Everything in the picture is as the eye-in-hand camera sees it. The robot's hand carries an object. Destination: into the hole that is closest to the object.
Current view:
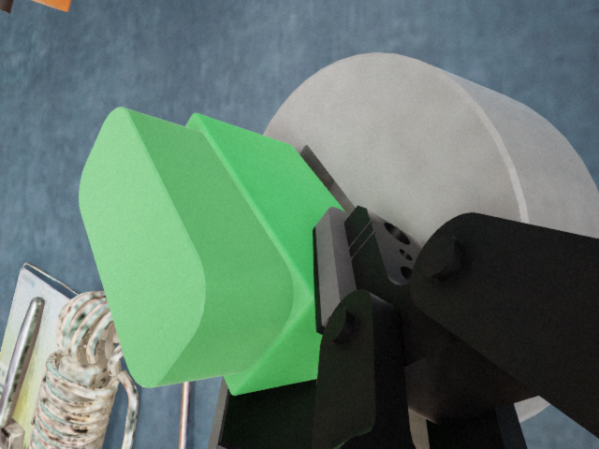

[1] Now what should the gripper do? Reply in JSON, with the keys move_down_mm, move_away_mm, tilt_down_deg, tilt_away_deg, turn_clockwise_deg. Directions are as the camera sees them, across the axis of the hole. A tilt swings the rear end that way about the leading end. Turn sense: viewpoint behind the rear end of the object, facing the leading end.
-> {"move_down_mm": 2.3, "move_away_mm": 0.3, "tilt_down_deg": 4, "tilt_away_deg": 10, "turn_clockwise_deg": 0}
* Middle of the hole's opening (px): (329, 257)
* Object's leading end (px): (313, 249)
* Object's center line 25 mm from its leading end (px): (247, 241)
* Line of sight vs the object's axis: 41 degrees
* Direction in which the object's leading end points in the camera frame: [0.68, 0.12, 0.72]
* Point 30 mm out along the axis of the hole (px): (241, 258)
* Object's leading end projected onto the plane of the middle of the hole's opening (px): (329, 249)
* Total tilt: 11 degrees
